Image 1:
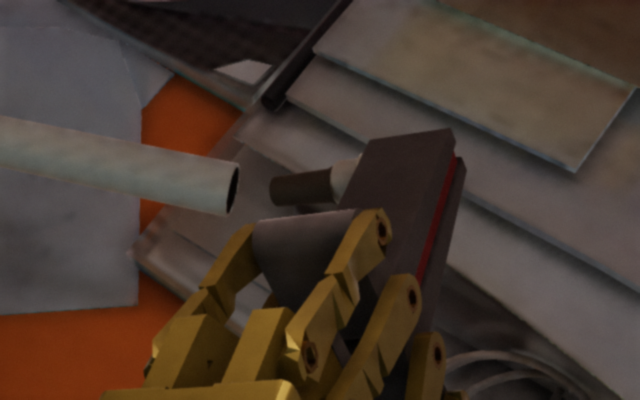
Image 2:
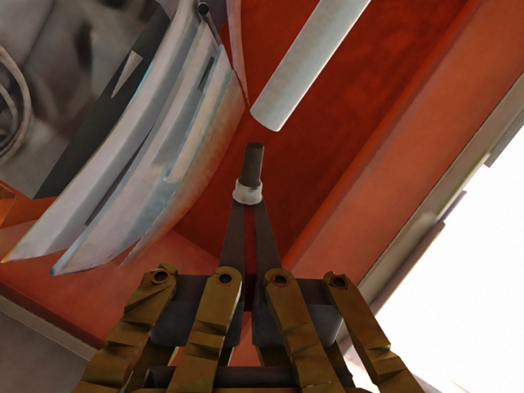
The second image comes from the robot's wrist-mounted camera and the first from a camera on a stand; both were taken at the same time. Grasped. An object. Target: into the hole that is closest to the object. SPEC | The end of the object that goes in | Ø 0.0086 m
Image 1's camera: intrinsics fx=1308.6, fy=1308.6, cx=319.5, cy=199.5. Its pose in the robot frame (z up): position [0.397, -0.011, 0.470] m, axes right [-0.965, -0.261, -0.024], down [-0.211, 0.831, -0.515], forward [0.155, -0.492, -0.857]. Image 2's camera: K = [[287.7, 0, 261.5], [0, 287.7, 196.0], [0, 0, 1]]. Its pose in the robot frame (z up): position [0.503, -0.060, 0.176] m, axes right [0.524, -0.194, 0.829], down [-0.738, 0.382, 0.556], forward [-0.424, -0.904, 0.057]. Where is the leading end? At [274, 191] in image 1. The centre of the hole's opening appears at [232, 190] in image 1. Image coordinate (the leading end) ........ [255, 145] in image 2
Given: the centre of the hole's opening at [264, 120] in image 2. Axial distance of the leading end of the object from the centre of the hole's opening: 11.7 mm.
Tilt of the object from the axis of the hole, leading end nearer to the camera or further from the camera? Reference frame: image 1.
further
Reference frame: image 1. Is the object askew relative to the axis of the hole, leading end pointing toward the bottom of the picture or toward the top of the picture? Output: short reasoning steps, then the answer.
Leading end at [274, 191]
20 mm back along its center line: [342, 184]
If it were straight, that would be at [346, 206]
The difference has a component of 21.1 px toward the top of the picture
At about 3.75 px/mm, that's 21.1 / 3.75 = 5.6 mm
Its tail end leans asin(5.6 / 20) = 16° that way, so its leading end points toward the bottom of the picture
Final answer: down
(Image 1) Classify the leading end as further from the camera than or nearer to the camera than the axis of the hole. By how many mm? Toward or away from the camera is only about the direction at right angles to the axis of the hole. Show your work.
Image 1: leading end at [274, 191], hole at [232, 190]
Image 2: leading end at [255, 145], hole at [264, 120]
Let g be the gap along the axis, d the offset away from image 1's camera, and s the offset downward in image 1
s ≈ -1.9 mm
In image 1 it looks 11.2 mm out along the axis: 0.98 g + 0.18 d = 11.2
In image 2 it looks 2.4 mm across the axis (right is positive): -0.83 d - 0.56 s = 2.4
Solving: g = 11.7 mm, d = -1.6 mm
Final answer: nearer, 1.6 mm
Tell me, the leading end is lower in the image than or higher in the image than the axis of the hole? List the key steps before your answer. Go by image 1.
Leading end at [274, 191], hole at [232, 190]
Gap along the axis ≈ 11.7 mm
Pushed straight in, it lands at [233, 183]
Its miss has a component of 7.1 px toward the top of the picture
Scale that way ≈ 3.67 px/mm
Offset = 7.1 / 3.67 = 1.9 mm
Final answer: higher
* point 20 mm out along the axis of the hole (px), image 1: [304, 205]
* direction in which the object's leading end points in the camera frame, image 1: [-0.91, 0.10, 0.39]
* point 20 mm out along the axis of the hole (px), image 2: [240, 156]
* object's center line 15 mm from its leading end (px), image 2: [250, 174]
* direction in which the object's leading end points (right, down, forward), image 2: [0.15, -0.84, -0.53]
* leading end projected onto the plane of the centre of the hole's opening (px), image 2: [269, 123]
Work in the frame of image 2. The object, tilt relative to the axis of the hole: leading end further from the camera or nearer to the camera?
nearer
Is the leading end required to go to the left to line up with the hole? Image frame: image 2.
yes
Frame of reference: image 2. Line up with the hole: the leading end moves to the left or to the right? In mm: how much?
left, 2.4 mm
